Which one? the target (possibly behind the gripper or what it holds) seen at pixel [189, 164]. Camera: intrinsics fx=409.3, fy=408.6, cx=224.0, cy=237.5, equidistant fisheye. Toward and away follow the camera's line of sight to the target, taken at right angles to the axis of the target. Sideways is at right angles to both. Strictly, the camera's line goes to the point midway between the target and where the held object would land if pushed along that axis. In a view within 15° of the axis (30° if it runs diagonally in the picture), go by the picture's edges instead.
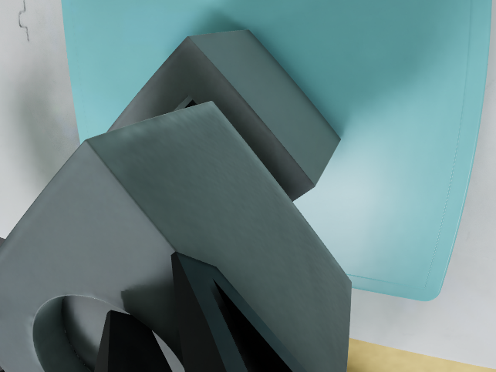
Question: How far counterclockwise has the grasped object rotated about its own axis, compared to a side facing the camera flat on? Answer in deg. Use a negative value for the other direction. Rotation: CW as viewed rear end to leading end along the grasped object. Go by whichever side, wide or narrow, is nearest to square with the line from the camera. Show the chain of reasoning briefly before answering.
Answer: Across its leading end, its midline runs from (135, 169) to (266, 328)
Square to the camera, that would run from (121, 187) to (284, 315)
So it's rolled about 14° clockwise
Final answer: -14

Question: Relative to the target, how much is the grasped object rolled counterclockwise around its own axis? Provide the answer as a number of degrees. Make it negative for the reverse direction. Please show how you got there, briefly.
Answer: Across its leading end, its midline runs from (135, 169) to (266, 328)
Matched to the target, that would run from (134, 171) to (268, 327)
So it's rolled about 1° clockwise
Final answer: -1

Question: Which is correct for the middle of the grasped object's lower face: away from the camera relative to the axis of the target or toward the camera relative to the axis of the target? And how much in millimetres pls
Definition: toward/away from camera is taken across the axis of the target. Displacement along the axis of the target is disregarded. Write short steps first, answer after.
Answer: Leading end at (203, 251), target at (189, 164)
Gap along the axis ≈ 39.0 mm
Pushed straight on, it lands at (237, 212)
Its miss has a component of 2.3 px toward the camera
Scale that way ≈ 1.65 px/mm
Offset = 2.3 / 1.65 = 1.4 mm
Final answer: toward, 1.4 mm

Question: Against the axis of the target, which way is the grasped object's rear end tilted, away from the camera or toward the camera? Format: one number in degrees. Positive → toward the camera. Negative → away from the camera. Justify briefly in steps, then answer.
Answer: Leading end at (203, 251)
50 mm back along its center line: (152, 316)
If it were straight, that would be at (138, 325)
The difference has a component of 14.4 px toward the camera
At about 1.76 px/mm, that's 14.4 / 1.76 = 8.2 mm
Its rear end leans asin(8.2 / 50) = 9° that way, so its leading end points away from the camera
Final answer: +9

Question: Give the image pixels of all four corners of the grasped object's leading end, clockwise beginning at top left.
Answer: (79, 225), (212, 100), (352, 282), (197, 362)

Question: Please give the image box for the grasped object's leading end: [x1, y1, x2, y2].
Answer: [79, 100, 352, 362]

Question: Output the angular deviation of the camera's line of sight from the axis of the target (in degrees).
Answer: 35 deg

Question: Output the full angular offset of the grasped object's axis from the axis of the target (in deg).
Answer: 9 deg
